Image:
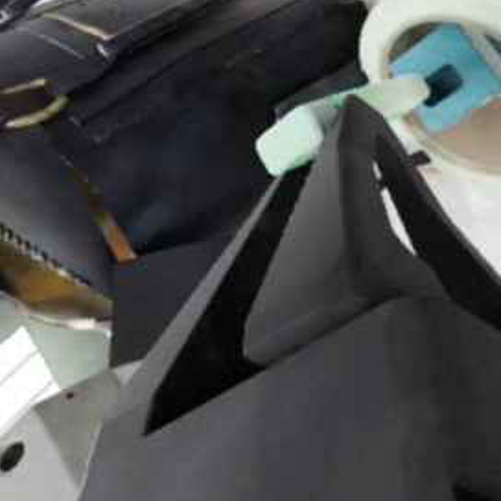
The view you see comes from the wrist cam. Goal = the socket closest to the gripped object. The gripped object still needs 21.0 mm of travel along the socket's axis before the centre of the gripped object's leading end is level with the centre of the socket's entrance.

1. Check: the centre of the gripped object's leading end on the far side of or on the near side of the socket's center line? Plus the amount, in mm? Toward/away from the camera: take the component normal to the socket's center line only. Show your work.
Leading end at [406, 95], socket at [438, 85]
Gap along the axis ≈ 21.0 mm
Pushed straight in, it lands at [424, 91]
Its miss has a component of 15.0 px to the far side
Scale that way ≈ 2.16 px/mm
Offset = 15.0 / 2.16 = 6.9 mm
Answer: 6.9 mm to the far side
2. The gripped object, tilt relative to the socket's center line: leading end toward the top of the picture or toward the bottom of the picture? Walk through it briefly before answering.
Leading end at [406, 95]
50 mm back along its center line: [352, 116]
If it were straight, that would be at [345, 107]
The difference has a component of 9.7 px toward the bottom of the picture
At about 3.27 px/mm, that's 9.7 / 3.27 = 3.0 mm
Its rear end leans asin(3.0 / 50) = 3° that way, so its leading end points toward the top of the picture
Answer: Up
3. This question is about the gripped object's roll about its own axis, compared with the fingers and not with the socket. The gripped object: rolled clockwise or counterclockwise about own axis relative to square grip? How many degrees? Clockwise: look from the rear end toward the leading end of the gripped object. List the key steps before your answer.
Across its leading end, its midline runs from [398, 83] to [414, 106]
Square in the fingers, that would run from [398, 83] to [414, 106]
So it's rolled about 0°
Answer: 0°
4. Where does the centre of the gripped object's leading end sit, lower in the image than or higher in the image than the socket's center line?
Lower
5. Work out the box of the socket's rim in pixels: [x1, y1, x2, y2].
[412, 60, 466, 110]
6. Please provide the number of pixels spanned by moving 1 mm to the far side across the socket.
2.2
